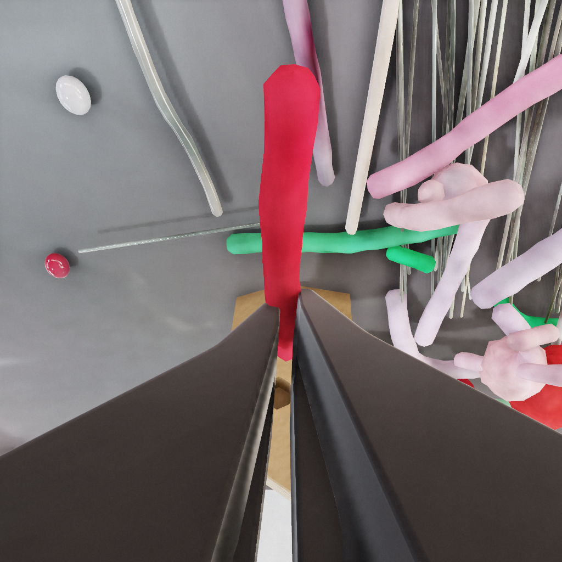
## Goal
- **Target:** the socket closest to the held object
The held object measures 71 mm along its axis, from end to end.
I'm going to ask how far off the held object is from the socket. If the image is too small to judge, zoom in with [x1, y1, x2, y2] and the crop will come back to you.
[200, 270, 370, 440]
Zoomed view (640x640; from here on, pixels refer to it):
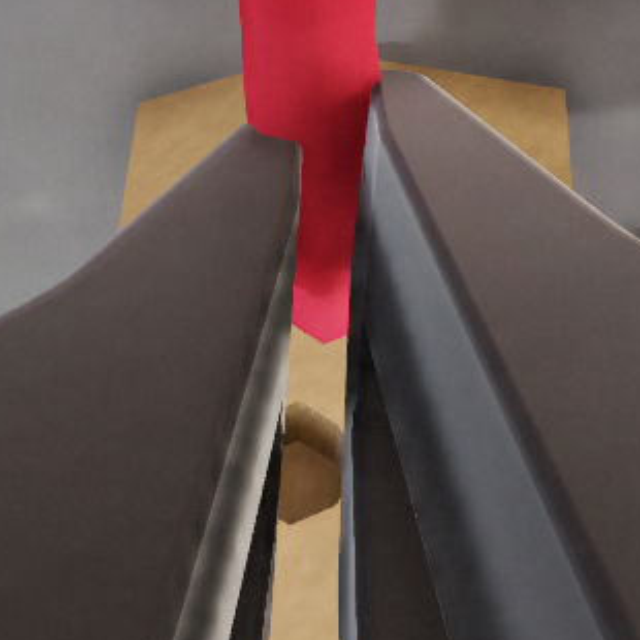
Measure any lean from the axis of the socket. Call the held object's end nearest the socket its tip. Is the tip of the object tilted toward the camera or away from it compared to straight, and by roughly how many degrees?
Toward the camera, 4°
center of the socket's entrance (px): (295,462)
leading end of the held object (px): (327,307)
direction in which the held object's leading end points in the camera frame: [0.00, 0.55, 0.84]
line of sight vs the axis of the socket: 16°
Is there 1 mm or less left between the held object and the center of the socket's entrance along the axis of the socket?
no
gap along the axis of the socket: 34.5 mm
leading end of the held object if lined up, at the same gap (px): (295,304)
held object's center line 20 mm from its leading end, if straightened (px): (333,169)
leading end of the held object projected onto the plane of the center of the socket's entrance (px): (320,464)
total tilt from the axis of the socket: 4°
